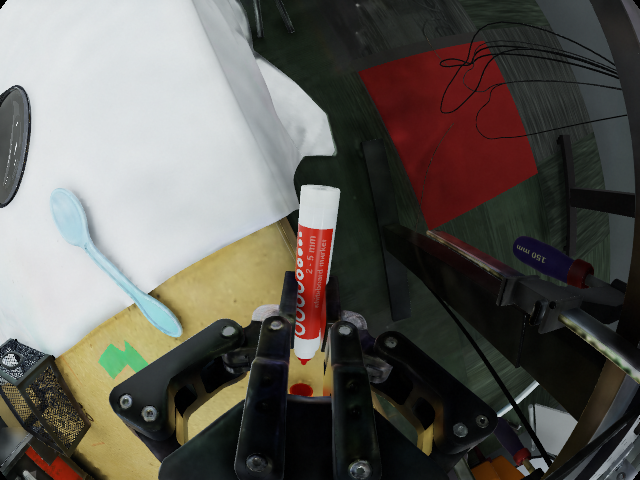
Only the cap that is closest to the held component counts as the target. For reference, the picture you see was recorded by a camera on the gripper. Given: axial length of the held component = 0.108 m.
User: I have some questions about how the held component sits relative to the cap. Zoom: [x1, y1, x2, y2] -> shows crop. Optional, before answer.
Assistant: [230, 300, 380, 450]
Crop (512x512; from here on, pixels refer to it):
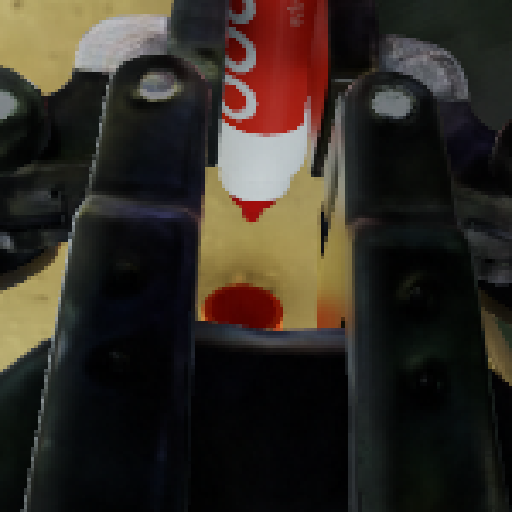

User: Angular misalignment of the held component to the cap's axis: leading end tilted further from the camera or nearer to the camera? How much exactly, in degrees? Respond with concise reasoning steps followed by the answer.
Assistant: If it were straight, the held component would be seen about 53° from end-on
It's seen about 45° from end-on
Its rear end leans 53 - 45 = 8° nearer to the camera, so its leading end points further from the camera
Answer: Further, 8°

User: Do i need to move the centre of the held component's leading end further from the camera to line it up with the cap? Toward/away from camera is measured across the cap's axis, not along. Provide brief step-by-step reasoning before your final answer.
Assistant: Leading end at (251, 216), cap at (243, 309)
Gap along the axis ≈ 27.7 mm
Pushed straight in, it lands at (244, 321)
Its miss has a component of 12.8 px nearer to the camera
Scale that way ≈ 3.24 px/mm
Offset = 12.8 / 3.24 = 4.0 mm
Answer: Yes

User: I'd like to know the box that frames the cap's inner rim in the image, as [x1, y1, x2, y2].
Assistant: [210, 287, 276, 331]

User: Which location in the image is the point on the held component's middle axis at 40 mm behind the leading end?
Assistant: (268, 41)

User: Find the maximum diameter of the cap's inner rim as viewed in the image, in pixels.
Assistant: 66 px

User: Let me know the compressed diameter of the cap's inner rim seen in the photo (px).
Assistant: 43 px

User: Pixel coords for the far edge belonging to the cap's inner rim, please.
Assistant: (244, 287)

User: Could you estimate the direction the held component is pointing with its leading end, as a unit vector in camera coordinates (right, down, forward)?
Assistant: [-0.10, 0.94, 0.32]

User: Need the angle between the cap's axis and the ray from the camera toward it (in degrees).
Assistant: 47°

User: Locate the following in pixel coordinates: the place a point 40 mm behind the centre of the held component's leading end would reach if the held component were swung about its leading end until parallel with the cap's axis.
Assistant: (266, 26)

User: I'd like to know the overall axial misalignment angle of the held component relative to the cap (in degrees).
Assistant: 8°
